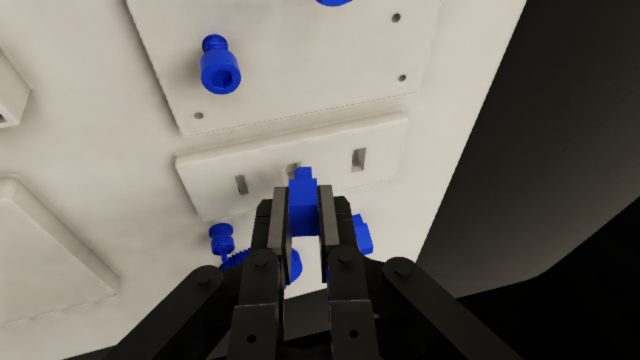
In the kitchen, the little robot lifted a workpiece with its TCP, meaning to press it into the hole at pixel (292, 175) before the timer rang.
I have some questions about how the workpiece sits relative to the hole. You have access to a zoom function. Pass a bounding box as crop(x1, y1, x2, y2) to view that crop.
crop(200, 80, 390, 270)
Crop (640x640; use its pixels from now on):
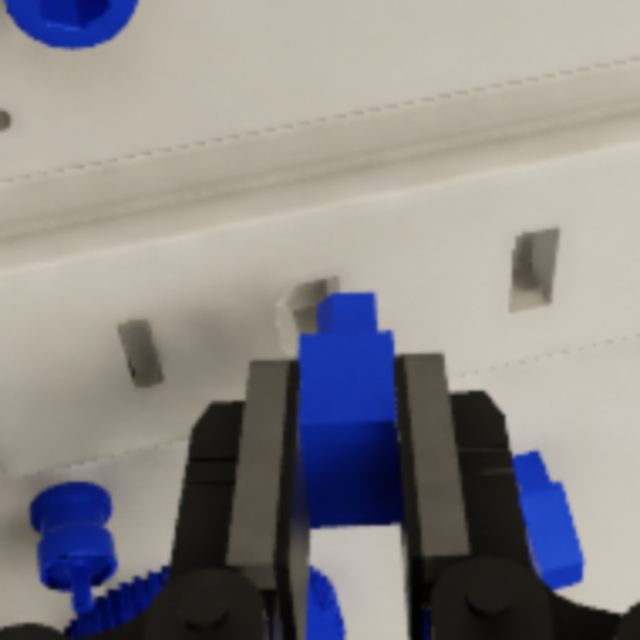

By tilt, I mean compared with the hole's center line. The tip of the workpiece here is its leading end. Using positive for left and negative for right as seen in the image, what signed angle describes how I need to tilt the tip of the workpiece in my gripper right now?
11.9°

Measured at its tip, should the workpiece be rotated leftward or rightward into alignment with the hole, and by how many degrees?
Leftward, 11.9°

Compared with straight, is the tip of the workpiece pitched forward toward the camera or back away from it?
The tip is pitched back away from the camera.

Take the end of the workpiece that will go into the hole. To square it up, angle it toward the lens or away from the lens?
Toward the lens

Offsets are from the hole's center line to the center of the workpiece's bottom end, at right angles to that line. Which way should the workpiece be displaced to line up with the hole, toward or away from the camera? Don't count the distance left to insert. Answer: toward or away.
away

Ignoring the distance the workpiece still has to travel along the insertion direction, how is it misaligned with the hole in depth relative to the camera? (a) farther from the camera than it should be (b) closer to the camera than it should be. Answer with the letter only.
b

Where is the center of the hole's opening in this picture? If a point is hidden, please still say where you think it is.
(310, 321)

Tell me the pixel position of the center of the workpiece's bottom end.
(349, 335)

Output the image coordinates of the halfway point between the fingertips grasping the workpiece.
(351, 444)

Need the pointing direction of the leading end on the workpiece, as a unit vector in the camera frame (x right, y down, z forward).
[-0.04, -0.70, 0.71]

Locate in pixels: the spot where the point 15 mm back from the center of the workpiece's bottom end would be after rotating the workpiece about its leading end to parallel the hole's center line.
(376, 419)

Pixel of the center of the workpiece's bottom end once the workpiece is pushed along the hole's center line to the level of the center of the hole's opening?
(321, 250)
